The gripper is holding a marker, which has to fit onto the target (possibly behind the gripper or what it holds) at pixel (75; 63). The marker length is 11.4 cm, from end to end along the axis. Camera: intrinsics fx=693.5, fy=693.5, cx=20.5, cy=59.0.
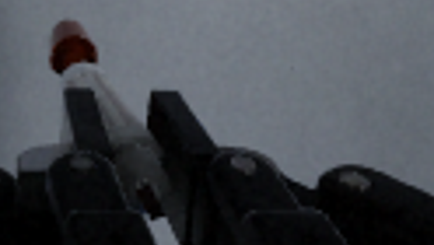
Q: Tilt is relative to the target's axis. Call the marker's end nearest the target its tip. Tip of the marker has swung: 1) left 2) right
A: 1

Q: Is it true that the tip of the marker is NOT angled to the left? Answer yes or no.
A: no

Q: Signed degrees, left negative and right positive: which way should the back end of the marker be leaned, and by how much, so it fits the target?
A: -3°

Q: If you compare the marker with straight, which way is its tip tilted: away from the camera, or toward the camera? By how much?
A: Away from the camera, 13 degrees

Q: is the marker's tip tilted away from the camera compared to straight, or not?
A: yes

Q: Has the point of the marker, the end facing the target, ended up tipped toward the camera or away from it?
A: Away from it
